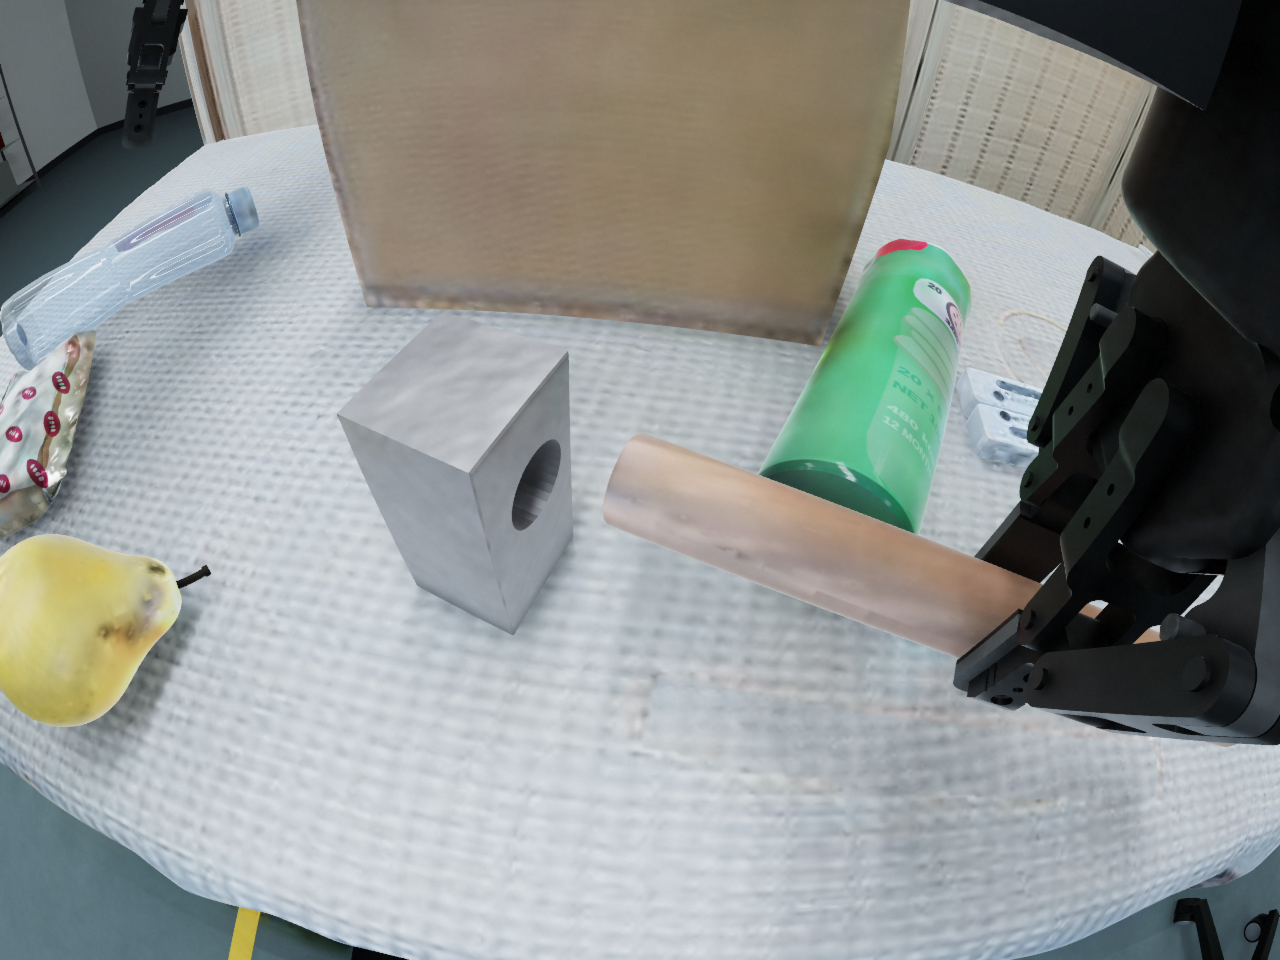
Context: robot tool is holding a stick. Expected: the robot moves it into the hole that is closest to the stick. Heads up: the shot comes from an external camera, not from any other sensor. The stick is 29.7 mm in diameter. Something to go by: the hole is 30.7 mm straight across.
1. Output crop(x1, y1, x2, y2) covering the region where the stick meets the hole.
crop(350, 180, 930, 760)
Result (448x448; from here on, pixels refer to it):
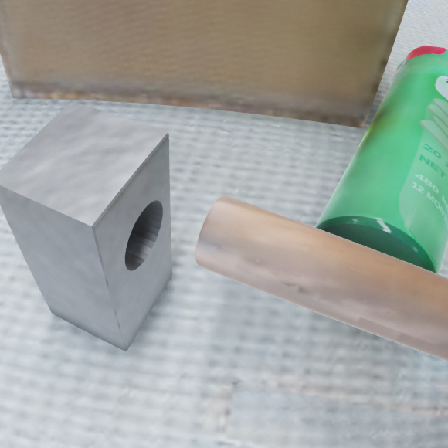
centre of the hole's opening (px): (144, 235)
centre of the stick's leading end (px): (210, 229)
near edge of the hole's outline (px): (131, 231)
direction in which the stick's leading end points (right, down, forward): [-0.91, -0.35, 0.22]
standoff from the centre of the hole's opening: 24.1 mm
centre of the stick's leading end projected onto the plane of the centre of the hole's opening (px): (155, 208)

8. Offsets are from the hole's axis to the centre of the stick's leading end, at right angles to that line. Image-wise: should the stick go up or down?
Down

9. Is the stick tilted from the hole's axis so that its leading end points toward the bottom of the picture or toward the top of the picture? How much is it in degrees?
down, 1 degree
